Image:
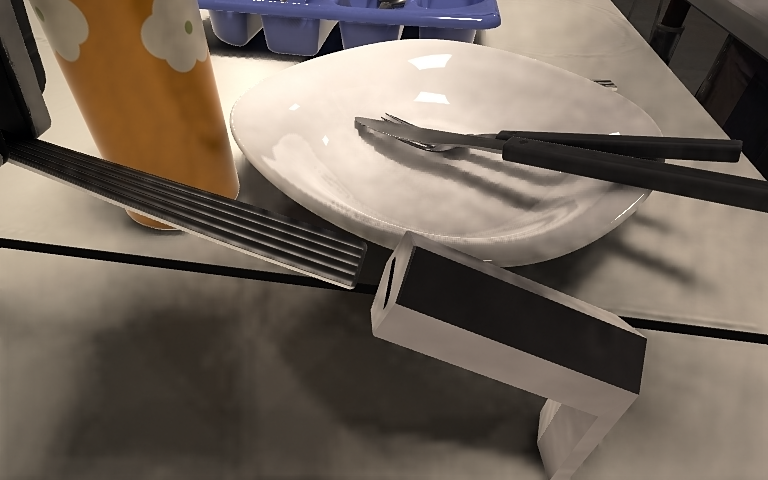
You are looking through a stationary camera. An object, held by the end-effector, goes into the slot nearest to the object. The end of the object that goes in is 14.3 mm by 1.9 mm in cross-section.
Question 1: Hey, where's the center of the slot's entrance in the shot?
(390, 280)
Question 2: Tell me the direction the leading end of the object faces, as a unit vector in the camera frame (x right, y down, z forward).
[0.95, 0.32, 0.06]
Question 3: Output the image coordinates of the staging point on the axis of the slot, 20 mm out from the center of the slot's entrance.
(310, 249)
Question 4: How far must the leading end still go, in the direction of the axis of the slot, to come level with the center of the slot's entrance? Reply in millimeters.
8 mm
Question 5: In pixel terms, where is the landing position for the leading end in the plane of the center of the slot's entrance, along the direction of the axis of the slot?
(392, 277)
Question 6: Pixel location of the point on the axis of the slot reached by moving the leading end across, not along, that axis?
(359, 268)
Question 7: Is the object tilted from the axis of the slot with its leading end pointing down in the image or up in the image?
up
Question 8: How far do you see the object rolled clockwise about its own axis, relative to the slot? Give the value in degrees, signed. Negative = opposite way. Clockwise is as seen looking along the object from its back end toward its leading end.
2
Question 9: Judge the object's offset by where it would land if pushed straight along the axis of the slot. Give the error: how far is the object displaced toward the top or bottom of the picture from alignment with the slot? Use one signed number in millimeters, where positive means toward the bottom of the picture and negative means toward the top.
-1 mm
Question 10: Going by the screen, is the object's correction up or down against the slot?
The correction is down on the screen.
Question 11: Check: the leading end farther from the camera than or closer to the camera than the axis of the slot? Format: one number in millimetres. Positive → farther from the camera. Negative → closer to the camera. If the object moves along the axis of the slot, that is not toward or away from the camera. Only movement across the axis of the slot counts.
-1
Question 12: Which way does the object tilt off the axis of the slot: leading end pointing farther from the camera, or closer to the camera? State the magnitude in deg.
closer, 6 deg
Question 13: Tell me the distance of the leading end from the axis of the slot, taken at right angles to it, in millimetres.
2 mm
